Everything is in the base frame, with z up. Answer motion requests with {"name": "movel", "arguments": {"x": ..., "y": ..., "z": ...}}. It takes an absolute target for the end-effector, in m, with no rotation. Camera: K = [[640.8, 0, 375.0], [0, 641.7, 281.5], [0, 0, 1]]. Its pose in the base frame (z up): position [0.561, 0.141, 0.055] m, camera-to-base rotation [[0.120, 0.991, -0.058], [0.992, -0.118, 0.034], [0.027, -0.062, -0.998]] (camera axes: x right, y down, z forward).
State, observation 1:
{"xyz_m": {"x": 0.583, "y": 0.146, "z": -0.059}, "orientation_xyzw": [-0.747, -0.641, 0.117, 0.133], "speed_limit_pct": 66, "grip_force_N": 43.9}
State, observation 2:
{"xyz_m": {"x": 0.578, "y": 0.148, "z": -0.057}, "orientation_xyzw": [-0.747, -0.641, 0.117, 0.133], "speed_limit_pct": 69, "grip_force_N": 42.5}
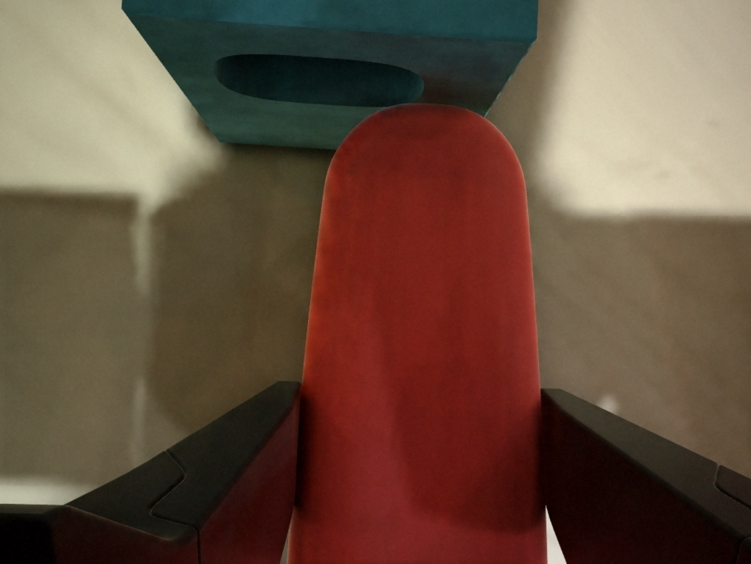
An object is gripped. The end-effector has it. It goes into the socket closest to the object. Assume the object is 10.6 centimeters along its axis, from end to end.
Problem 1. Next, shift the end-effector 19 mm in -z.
{"name": "movel", "arguments": {"x": 0.578, "y": 0.148, "z": -0.076}}
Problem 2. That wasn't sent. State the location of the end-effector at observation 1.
{"x": 0.583, "y": 0.146, "z": -0.059}
